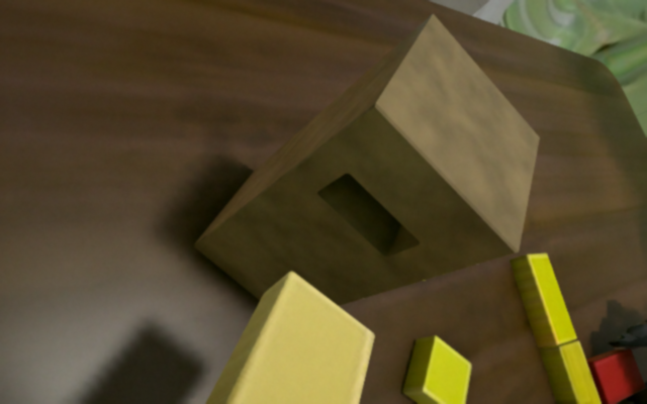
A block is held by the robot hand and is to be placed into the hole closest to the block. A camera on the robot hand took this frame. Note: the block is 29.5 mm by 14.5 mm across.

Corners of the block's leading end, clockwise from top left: (263, 292), (292, 268), (377, 333), (344, 352)
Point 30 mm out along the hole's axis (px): (326, 300)
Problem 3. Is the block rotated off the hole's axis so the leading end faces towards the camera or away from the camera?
Away
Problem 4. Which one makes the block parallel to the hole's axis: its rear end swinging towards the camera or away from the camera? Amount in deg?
Away, 12°
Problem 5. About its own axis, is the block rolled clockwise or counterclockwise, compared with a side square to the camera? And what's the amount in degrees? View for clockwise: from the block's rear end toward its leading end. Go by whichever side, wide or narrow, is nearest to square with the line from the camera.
Clockwise, 24°
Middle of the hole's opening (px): (368, 217)
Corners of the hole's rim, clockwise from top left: (316, 192), (347, 172), (421, 243), (385, 257)
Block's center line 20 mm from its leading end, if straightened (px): (285, 379)
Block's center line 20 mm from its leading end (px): (295, 375)
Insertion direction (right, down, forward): [0.41, -0.66, 0.63]
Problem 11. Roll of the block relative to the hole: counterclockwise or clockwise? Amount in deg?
Counterclockwise, 5°
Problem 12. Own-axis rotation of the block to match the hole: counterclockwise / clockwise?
Clockwise
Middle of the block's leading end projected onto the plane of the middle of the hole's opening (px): (356, 239)
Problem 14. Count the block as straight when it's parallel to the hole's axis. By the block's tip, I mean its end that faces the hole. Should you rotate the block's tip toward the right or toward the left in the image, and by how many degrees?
Toward the right, 5°
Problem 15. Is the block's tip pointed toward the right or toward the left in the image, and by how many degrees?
Toward the left, 5°
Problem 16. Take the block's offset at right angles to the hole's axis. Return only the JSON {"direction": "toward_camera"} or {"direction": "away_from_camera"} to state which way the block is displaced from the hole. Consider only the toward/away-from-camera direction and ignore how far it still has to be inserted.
{"direction": "away_from_camera"}
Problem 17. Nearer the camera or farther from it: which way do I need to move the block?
Nearer the camera.
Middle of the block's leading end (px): (319, 312)
